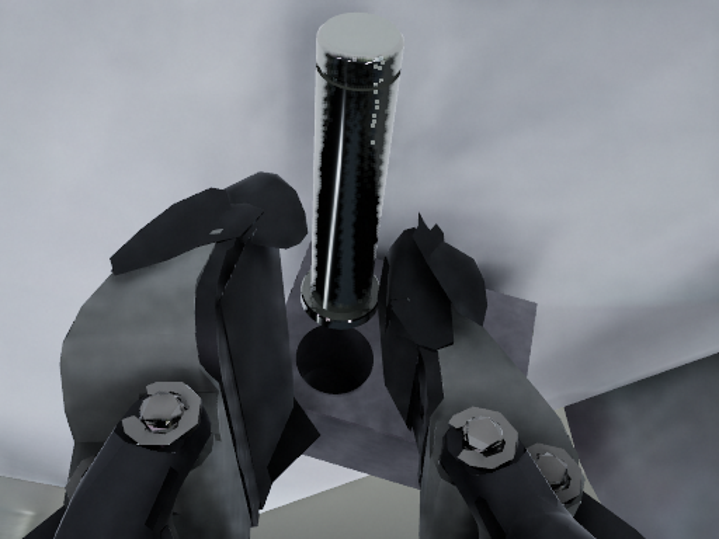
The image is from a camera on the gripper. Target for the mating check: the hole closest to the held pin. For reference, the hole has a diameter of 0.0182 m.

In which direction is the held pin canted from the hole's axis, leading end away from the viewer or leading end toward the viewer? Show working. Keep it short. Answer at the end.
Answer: If it were straight, the held pin would be seen about 31° from end-on
It's seen about 37° from end-on
Its tail end leans 37 - 31 = 6° away from the viewer, so its leading end points toward the viewer
Answer: toward
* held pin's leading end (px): (340, 298)
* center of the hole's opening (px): (334, 357)
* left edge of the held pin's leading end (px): (301, 293)
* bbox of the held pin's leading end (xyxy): [300, 267, 379, 330]
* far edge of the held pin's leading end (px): (344, 268)
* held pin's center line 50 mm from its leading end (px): (356, 86)
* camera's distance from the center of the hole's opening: 15.8 cm
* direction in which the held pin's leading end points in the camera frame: [-0.07, 0.64, 0.77]
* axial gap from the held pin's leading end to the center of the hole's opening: 27.4 mm
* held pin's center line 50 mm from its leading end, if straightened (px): (364, 113)
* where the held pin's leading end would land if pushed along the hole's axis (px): (332, 357)
